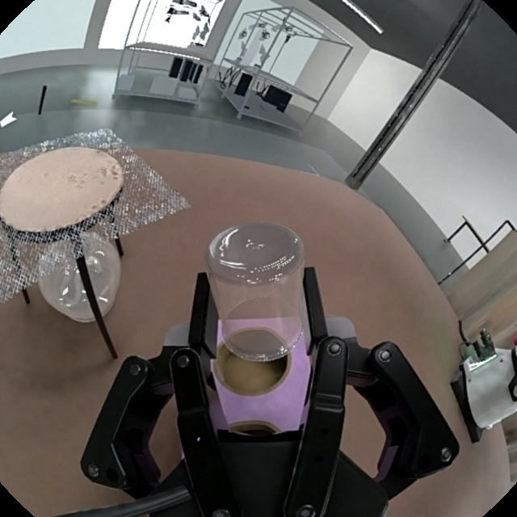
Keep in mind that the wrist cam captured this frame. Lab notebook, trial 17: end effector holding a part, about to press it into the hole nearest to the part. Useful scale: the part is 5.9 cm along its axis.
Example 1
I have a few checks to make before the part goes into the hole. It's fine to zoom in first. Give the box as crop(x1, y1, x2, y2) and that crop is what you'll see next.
crop(170, 180, 430, 440)
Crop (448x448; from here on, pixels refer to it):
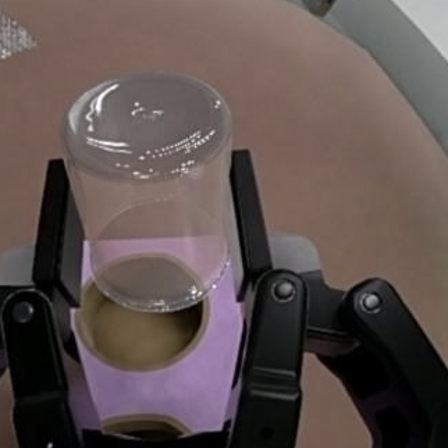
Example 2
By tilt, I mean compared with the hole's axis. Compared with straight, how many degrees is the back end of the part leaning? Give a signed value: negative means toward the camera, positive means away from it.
+2°
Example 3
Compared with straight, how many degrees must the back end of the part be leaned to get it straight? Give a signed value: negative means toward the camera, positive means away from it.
-2°
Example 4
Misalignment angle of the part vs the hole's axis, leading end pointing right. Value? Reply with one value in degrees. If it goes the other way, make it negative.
-1
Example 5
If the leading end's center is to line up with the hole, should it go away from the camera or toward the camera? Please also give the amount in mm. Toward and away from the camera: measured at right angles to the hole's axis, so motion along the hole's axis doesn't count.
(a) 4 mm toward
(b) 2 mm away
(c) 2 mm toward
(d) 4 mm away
a
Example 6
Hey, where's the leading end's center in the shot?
[159, 248]
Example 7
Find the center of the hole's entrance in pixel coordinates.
[141, 307]
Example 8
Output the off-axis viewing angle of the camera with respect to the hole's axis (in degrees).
27°
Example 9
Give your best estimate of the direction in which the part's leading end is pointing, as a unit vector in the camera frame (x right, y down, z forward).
[0.08, 0.79, 0.60]
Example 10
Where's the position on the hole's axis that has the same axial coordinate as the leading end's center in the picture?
[130, 263]
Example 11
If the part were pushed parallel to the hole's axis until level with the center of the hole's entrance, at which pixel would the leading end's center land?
[166, 294]
